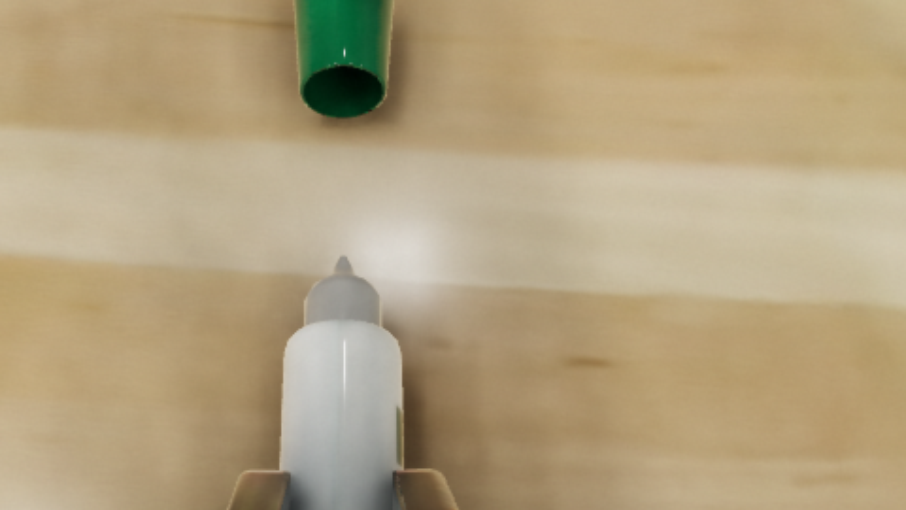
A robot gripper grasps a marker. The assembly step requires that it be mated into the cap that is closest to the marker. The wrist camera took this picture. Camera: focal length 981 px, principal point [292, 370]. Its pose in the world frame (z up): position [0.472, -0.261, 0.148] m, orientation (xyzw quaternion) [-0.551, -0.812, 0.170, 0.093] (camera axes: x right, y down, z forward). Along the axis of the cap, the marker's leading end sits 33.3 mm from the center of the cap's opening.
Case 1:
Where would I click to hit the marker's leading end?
[343, 257]
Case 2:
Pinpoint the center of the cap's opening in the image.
[342, 92]
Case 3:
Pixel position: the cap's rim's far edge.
[342, 116]
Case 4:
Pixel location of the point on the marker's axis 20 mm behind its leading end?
[342, 372]
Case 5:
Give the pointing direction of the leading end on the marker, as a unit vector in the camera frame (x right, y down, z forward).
[0.03, -0.91, 0.42]
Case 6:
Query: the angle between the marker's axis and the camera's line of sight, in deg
58.4
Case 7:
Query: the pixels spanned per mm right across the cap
5.8
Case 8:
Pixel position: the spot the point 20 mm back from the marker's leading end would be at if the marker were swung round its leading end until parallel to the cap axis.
[342, 375]
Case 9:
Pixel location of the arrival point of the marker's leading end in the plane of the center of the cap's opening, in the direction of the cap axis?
[344, 84]
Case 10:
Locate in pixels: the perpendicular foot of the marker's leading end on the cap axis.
[341, 263]
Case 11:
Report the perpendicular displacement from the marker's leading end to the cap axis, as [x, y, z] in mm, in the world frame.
[0.1, -0.2, -2.0]
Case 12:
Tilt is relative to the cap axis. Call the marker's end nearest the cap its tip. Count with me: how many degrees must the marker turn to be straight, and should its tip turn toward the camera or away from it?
2.9 degrees, toward the camera.
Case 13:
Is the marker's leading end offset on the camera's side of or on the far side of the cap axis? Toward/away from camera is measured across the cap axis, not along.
camera's side
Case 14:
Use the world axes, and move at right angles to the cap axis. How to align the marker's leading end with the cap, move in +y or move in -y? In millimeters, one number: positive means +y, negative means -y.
0
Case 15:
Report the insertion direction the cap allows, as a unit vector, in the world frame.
[-0.94, -0.35, 0.00]
